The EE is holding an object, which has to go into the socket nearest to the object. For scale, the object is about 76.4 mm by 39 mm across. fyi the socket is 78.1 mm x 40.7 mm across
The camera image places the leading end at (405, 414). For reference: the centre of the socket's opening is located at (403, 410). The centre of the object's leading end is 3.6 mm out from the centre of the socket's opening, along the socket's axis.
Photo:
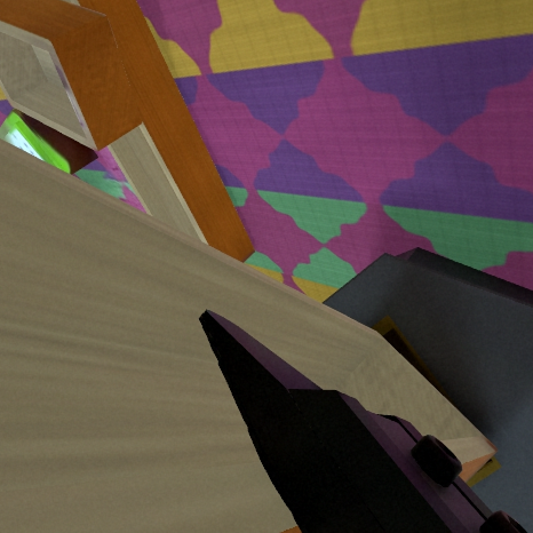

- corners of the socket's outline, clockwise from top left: (328, 368), (389, 321), (493, 461), (419, 510)
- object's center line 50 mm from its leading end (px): (371, 412)
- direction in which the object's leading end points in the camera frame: [0.47, 0.29, 0.84]
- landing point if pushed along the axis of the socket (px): (406, 414)
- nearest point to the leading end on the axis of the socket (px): (401, 410)
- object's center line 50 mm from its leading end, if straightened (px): (376, 419)
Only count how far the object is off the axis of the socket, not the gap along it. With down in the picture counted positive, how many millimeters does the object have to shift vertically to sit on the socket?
-1.7 mm
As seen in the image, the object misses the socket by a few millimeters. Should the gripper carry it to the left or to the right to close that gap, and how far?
To the left, 1.4 mm
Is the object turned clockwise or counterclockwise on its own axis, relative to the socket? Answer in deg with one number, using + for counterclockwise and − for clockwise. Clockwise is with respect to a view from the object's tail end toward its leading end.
10
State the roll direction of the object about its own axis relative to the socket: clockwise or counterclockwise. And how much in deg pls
counterclockwise, 10 deg
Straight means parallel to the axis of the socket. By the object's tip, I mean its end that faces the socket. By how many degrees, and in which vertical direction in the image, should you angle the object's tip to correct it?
3° up
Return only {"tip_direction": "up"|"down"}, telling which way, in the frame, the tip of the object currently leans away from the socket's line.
{"tip_direction": "down"}
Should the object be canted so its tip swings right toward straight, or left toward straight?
Left
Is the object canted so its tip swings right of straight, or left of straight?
Right
